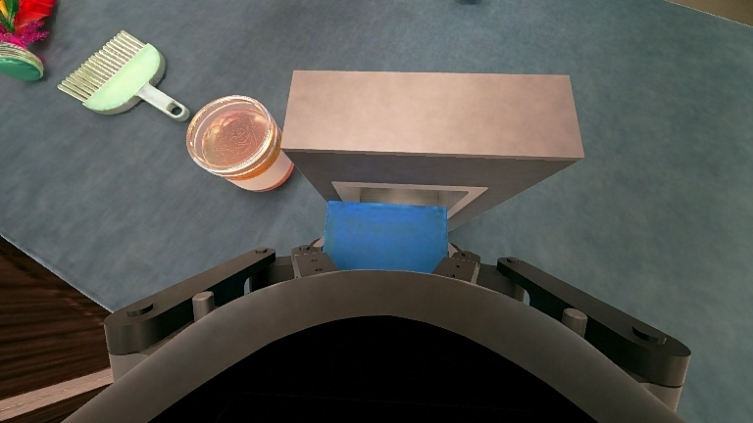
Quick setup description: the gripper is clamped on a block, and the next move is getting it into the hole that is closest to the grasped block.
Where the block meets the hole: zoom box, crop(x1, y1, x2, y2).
crop(260, 70, 550, 360)
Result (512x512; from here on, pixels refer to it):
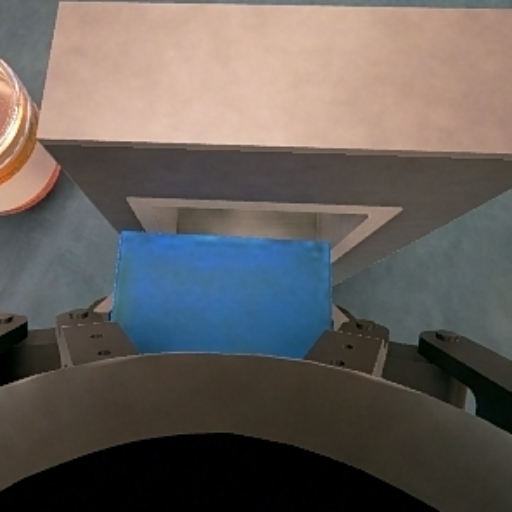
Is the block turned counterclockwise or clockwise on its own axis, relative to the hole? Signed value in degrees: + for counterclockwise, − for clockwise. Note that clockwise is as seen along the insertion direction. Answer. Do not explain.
-0.6
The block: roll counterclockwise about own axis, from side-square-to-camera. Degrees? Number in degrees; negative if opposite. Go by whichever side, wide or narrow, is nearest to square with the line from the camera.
-0.7
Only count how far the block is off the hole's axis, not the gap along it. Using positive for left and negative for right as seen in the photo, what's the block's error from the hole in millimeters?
+11 mm
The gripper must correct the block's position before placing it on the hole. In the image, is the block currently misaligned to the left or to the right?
To the left
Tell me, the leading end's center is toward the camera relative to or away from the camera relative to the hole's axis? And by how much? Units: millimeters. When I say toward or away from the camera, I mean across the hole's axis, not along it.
Hard to tell from this view: probably between 14 mm toward and 3 mm toward. A closer look or another angle would help.
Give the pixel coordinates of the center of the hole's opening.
(251, 239)
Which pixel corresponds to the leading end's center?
(222, 260)
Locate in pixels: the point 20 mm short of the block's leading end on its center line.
(219, 314)
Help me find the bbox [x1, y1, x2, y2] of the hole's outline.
[152, 206, 371, 261]
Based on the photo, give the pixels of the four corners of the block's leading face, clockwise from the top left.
(120, 230), (331, 241), (290, 280), (151, 272)
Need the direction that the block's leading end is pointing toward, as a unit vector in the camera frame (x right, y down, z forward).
[0.06, -0.96, 0.26]
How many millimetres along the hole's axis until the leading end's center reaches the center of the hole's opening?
10 mm
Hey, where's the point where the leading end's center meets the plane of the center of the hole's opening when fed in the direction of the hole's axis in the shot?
(223, 234)
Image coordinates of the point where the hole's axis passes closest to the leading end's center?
(251, 264)
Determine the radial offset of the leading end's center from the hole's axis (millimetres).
12
